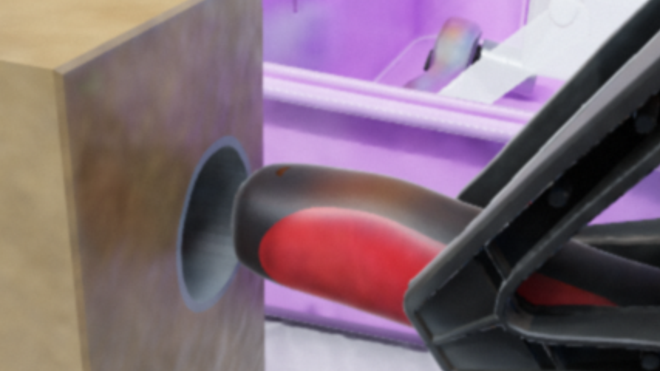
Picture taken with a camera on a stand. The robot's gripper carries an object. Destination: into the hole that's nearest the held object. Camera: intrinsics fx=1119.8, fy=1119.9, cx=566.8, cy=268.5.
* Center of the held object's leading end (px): (240, 207)
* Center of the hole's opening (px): (217, 225)
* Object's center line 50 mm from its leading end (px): (567, 301)
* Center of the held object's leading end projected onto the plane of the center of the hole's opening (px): (224, 203)
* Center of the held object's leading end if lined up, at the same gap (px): (234, 228)
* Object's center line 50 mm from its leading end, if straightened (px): (574, 268)
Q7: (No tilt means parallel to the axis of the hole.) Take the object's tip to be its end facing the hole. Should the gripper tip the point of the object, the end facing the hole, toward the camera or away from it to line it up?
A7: Away from it
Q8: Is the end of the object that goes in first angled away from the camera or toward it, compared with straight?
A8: toward
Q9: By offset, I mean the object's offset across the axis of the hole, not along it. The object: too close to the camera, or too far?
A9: Too far
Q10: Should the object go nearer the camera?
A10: Yes
